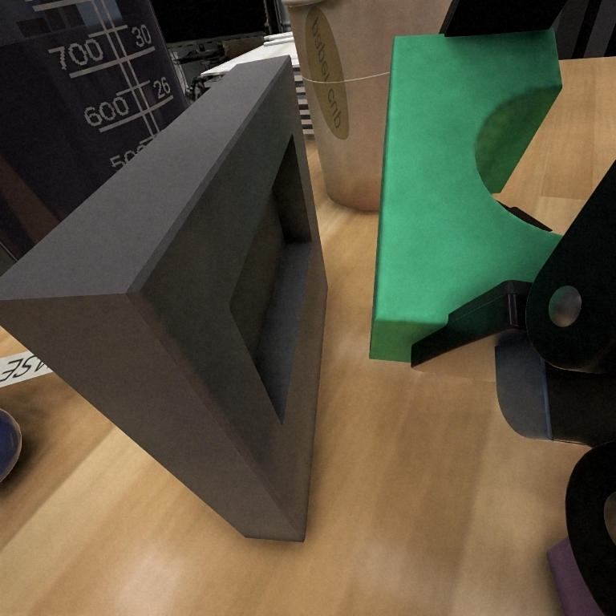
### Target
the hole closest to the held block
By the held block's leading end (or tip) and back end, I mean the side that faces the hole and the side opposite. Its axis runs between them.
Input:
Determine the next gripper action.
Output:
Swing the held block's back end 7° toward the top of the picture, pivoting on its leading end. Turn it 25° clockwise, as seen from its back end. Move the held block 12.1 mm toward the bottom of the picture. Then guide it straight in.

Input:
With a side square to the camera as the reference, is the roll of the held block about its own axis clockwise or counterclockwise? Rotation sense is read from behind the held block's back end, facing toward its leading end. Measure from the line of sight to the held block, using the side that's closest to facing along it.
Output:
Clockwise

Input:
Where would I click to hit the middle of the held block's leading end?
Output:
(380, 206)

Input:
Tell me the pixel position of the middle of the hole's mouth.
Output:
(288, 259)

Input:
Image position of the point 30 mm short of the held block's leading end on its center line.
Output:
(505, 209)

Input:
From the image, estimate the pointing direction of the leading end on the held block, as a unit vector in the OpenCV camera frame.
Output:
[-0.98, -0.07, 0.17]

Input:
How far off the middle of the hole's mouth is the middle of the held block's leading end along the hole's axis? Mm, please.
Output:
25.7 mm

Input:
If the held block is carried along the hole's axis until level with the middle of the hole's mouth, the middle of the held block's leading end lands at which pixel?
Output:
(284, 215)
